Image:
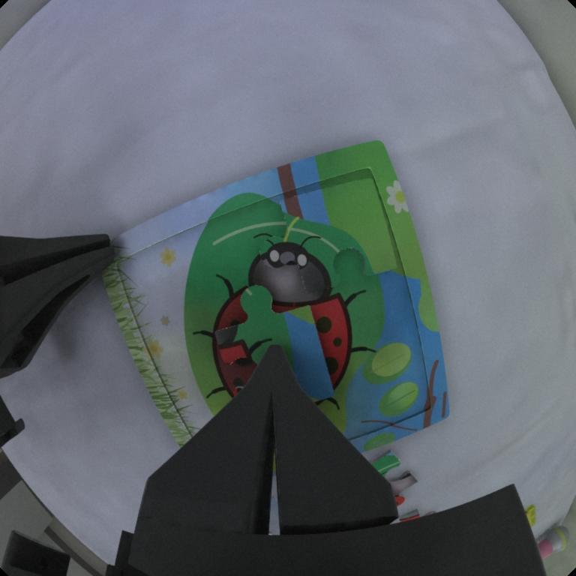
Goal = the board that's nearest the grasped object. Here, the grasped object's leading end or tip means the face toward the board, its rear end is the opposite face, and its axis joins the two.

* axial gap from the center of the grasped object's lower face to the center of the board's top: 7.7 mm
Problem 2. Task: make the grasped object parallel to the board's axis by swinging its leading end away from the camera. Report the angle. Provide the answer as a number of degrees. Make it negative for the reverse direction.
-11.6
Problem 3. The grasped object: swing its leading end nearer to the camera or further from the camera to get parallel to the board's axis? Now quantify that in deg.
nearer, 11.6°
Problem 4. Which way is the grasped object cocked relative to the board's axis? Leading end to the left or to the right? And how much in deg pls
0.0°
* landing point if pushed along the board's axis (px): (276, 357)
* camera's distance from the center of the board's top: 12.4 cm
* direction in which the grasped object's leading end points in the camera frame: [-0.02, 0.07, 1.00]
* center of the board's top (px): (279, 345)
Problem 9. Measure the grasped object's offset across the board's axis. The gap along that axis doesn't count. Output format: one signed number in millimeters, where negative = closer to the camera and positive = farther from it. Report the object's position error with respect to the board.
6.1
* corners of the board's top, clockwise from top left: (116, 262), (369, 167), (430, 407), (213, 469)
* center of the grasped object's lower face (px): (275, 364)
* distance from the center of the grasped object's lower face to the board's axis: 6.1 mm
